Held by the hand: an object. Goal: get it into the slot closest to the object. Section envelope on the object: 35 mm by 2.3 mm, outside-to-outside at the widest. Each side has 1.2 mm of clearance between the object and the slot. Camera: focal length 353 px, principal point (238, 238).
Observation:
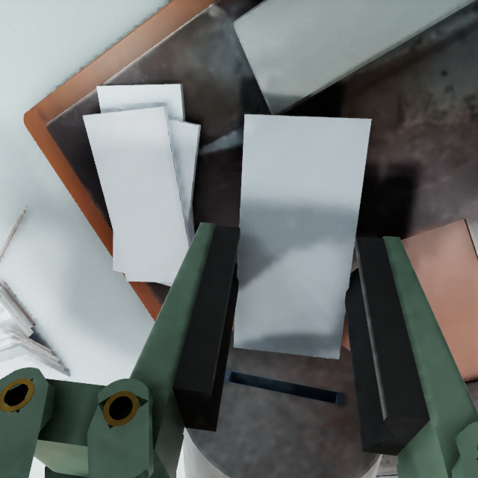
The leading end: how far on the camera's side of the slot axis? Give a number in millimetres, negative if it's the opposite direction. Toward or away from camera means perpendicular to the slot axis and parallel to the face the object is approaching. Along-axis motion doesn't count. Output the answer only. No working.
-2
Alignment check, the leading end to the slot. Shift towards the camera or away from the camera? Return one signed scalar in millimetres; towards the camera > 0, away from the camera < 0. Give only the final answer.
+2
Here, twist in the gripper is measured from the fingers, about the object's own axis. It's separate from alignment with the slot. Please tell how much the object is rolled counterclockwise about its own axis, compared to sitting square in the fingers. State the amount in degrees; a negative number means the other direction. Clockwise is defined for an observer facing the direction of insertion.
-1
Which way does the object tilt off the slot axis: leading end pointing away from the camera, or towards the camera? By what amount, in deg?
10° towards
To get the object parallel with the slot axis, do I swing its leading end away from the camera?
Yes
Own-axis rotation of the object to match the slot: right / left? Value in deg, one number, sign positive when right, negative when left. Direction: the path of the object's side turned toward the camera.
-6
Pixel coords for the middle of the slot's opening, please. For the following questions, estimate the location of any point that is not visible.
(281, 386)
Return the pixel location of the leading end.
(285, 351)
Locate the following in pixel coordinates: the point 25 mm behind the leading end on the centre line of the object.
(291, 282)
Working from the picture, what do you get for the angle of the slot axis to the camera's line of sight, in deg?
43
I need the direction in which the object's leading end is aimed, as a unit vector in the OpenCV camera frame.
[-0.05, 0.97, 0.26]
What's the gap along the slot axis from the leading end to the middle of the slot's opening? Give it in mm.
14 mm
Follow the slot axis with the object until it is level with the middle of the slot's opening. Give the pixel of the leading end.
(282, 381)
